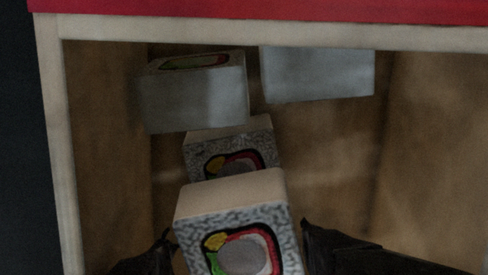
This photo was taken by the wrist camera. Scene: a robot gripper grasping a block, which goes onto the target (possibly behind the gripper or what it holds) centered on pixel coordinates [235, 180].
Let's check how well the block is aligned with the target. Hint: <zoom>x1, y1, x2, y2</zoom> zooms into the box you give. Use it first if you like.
<zoom>140, 35, 380, 275</zoom>
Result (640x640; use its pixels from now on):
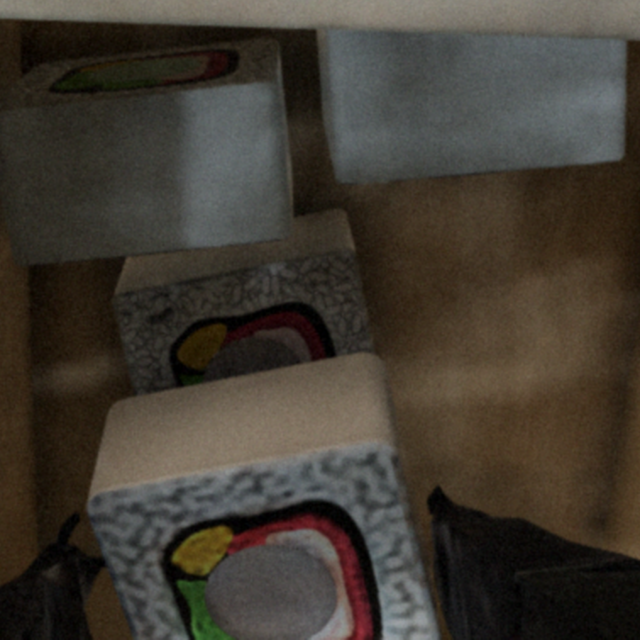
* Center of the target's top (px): (255, 388)
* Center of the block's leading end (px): (272, 482)
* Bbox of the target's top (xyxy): [104, 249, 398, 516]
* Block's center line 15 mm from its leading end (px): (272, 556)
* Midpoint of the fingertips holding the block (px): (269, 544)
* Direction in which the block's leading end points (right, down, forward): [0.00, -0.47, 0.88]
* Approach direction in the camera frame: [-0.01, -0.34, 0.94]
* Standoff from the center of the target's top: 16 mm
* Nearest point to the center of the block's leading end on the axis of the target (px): (255, 440)
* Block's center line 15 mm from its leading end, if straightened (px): (273, 543)
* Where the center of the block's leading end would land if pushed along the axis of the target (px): (271, 427)
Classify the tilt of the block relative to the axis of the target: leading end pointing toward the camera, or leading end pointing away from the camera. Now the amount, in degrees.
Toward, 8 degrees
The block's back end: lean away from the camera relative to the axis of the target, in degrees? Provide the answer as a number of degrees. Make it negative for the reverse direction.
8
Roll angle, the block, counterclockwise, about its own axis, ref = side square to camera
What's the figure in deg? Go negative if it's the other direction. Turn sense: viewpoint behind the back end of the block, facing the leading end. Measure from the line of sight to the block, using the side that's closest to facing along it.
13
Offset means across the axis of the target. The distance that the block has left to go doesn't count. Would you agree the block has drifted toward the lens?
No
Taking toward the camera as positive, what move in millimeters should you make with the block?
6 mm
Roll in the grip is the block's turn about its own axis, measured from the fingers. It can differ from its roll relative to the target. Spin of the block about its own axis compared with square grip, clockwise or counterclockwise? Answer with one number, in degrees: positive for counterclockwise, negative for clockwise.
10
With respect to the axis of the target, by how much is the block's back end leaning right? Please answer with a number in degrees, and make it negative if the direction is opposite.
0
